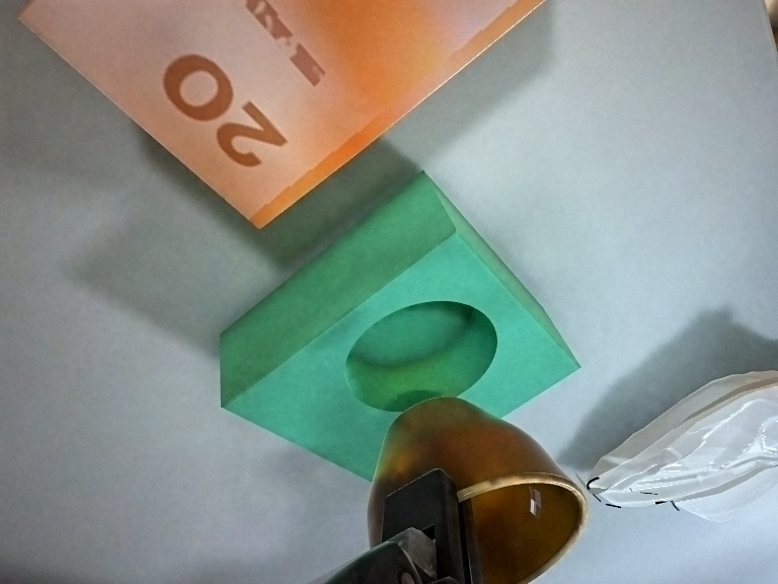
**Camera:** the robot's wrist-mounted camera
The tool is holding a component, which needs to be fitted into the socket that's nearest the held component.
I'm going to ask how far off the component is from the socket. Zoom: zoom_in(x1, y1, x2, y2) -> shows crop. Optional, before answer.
zoom_in(240, 110, 640, 510)
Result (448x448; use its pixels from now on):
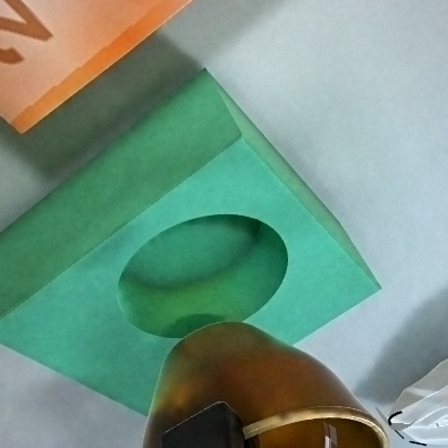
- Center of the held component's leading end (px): [212, 357]
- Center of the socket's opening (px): [204, 281]
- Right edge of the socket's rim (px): [287, 251]
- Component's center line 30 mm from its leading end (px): [246, 432]
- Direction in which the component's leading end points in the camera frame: [-0.29, -0.58, 0.76]
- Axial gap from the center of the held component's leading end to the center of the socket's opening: 34 mm
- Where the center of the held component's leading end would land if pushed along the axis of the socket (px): [187, 285]

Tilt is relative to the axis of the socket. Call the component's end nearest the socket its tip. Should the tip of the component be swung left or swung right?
It should be swung right.

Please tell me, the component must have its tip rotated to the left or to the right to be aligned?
To the right.

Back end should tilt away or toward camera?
away
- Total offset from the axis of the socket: 7 mm
